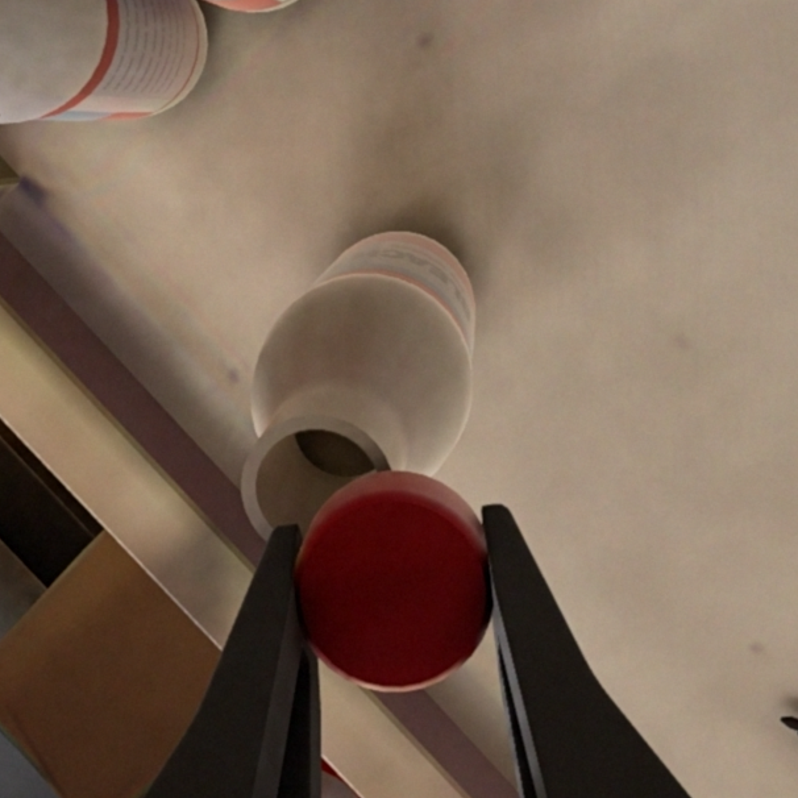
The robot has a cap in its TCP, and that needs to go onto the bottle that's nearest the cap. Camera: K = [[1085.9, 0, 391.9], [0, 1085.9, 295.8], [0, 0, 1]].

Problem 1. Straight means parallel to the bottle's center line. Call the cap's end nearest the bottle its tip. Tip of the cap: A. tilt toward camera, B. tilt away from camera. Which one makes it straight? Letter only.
A
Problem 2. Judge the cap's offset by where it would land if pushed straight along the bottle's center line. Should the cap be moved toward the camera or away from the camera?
toward the camera
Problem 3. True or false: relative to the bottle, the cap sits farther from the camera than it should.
True
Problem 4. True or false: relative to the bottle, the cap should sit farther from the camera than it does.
False
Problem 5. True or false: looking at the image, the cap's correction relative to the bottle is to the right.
False
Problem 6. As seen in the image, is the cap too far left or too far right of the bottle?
Too far right
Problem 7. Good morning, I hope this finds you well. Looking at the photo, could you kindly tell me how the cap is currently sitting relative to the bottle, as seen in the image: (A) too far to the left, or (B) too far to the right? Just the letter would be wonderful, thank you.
B
